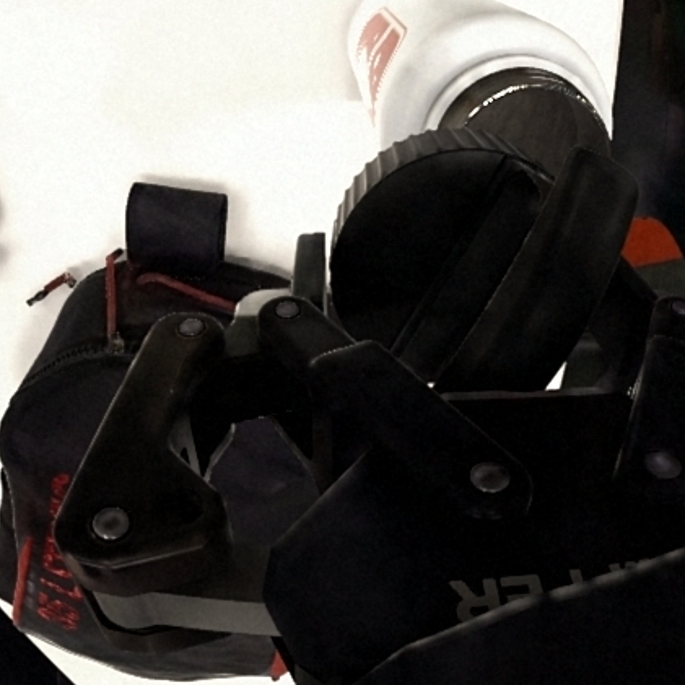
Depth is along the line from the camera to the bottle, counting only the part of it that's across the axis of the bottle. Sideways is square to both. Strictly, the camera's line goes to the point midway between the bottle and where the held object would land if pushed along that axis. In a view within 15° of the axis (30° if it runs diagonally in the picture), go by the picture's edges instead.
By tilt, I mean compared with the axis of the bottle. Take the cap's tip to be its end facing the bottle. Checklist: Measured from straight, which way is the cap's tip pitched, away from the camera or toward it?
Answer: The tip is pitched 5° away from the camera.

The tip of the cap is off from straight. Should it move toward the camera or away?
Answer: toward

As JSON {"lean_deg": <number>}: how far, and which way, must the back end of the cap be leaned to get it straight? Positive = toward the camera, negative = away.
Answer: {"lean_deg": -5}

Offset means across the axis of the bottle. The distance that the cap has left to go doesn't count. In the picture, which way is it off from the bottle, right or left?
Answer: left
